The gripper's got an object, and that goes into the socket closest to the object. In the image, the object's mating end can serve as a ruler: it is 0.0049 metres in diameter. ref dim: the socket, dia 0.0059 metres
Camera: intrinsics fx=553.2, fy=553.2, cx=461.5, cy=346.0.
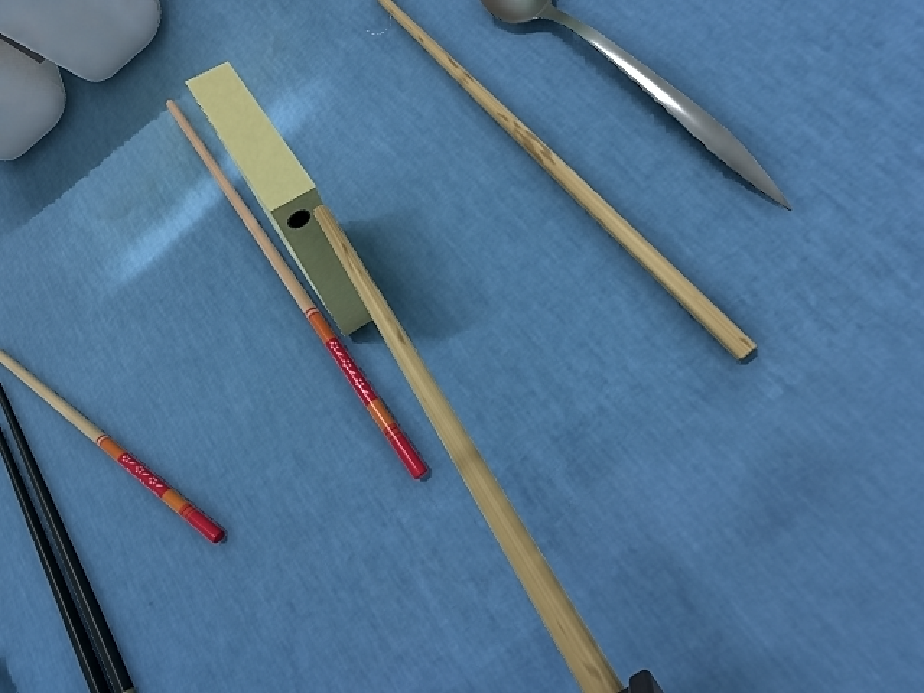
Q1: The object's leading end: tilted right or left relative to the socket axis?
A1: Right
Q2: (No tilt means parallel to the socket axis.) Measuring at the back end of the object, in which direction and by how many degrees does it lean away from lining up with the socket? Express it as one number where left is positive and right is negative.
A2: +3.5°
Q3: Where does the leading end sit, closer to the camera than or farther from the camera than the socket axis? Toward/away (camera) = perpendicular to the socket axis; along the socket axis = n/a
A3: Closer
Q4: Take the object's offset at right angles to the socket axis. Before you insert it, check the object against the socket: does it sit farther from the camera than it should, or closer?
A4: Closer
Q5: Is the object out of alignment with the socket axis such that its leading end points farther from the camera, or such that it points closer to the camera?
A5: Farther
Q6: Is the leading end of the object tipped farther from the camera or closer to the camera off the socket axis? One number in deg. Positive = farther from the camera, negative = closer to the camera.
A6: 1.5
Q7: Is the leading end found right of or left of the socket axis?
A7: Right
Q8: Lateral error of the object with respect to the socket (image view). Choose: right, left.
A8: Right
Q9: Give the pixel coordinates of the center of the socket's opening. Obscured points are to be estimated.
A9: (299, 219)
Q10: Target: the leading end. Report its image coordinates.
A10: (320, 209)
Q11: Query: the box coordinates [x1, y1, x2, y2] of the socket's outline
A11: [289, 211, 308, 227]
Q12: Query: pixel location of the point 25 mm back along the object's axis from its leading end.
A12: (362, 282)
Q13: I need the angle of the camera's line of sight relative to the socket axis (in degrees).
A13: 52.5
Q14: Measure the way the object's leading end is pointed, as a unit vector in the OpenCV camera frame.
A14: [-0.51, -0.79, 0.34]
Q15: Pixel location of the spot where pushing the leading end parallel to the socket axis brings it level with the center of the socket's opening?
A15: (305, 189)
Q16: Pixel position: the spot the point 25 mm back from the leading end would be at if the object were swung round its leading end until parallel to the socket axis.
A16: (369, 279)
